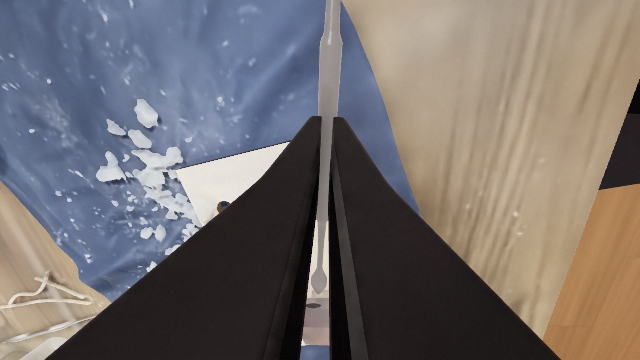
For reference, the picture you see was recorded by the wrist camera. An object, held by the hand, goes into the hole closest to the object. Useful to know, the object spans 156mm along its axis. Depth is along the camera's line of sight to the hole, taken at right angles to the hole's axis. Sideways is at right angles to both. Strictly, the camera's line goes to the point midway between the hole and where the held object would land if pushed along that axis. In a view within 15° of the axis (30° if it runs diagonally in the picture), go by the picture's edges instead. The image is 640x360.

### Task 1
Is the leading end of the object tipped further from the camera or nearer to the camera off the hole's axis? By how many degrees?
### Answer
nearer, 4°

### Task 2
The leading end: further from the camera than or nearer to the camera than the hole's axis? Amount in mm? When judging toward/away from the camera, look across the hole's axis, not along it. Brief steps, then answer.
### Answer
Leading end at (318, 294), hole at (312, 305)
Gap along the axis ≈ 3.2 mm
Pushed straight in, it lands at (319, 297)
Its miss has a component of 4.8 px further from the camera
Scale that way ≈ 2.07 px/mm
Offset = 4.8 / 2.07 = 2.3 mm
Answer: further, 2.3 mm

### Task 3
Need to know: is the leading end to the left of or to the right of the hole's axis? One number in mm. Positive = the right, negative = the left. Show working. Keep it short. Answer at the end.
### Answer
Leading end at (318, 294), hole at (312, 305)
Gap along the axis ≈ 3.2 mm
Pushed straight in, it lands at (319, 297)
Its miss has a component of 8.9 px to the right
Scale that way ≈ 2.08 px/mm
Offset = 8.9 / 2.08 = 4.3 mm
Answer: +4.3
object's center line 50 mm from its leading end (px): (322, 217)
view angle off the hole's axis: 23°
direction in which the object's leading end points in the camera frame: [-0.03, 0.85, 0.53]
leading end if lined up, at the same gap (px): (311, 303)
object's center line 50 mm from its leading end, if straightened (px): (297, 233)
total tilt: 13°
